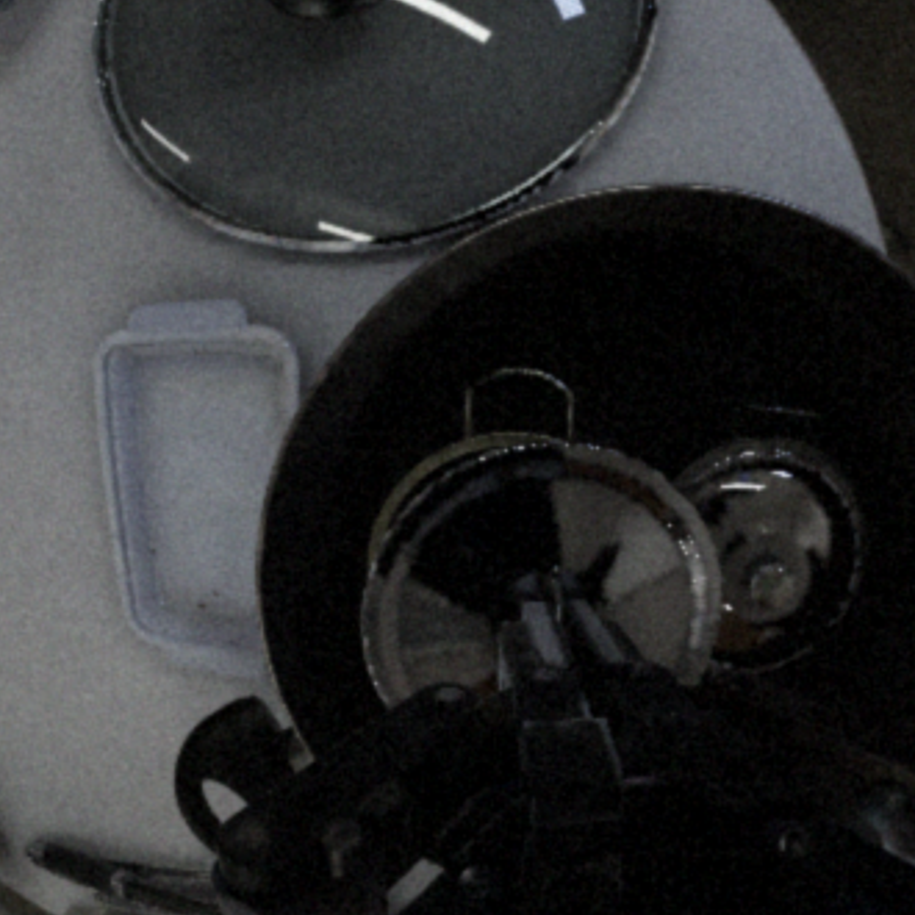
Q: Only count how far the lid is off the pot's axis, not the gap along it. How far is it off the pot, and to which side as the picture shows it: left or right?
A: 10.9 mm to the right
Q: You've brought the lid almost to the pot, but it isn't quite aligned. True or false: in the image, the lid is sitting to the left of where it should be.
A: False
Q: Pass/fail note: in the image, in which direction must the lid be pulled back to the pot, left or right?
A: Left
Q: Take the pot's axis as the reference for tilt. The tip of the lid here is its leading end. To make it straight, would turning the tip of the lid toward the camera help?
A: Yes
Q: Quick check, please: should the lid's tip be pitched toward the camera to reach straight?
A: Yes
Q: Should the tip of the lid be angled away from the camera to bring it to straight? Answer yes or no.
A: no
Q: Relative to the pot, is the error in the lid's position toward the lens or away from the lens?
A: Toward the lens
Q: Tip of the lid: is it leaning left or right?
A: Left.
